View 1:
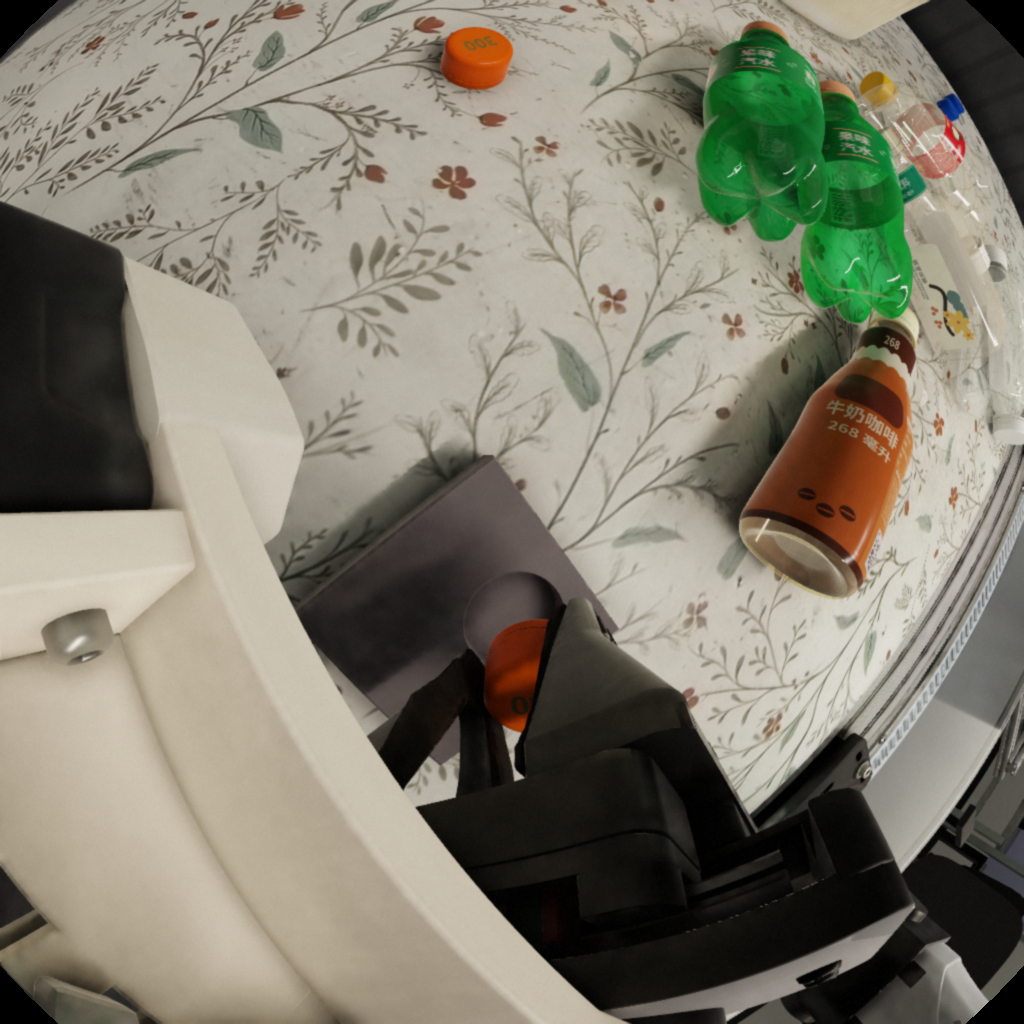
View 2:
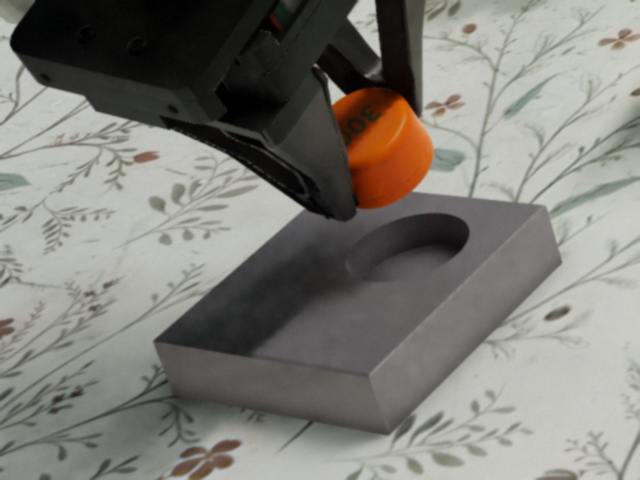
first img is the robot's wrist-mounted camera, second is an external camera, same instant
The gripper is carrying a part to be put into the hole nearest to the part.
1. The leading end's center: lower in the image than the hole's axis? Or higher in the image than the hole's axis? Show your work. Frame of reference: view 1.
Leading end at [538, 660], hole at [515, 622]
Gap along the axis ≈ 27.4 mm
Pushed straight in, it lands at [516, 627]
Its miss has a component of 5.8 px down in the image
Scale that way ≈ 2.7 px/mm
Offset = 5.8 / 2.7 = 2.1 mm
=> Lower

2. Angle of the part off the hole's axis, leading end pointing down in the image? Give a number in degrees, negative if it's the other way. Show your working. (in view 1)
Leading end at [538, 660]
10 mm back along its center line: [538, 683]
If it were straight, that would be at [548, 674]
The difference has a component of 8.7 px down in the image
At about 3.19 px/mm, that's 8.7 / 3.19 = 2.7 mm
Its rear end leans asin(2.7 / 10) = 16° that way, so its leading end points up in the image
=> -16
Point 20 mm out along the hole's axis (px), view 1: [530, 644]
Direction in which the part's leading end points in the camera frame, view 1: [0.03, -0.39, 0.92]
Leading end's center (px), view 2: [383, 165]
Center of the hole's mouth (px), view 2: [407, 246]
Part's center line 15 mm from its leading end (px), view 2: [361, 132]
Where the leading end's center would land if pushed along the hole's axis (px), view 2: [410, 249]
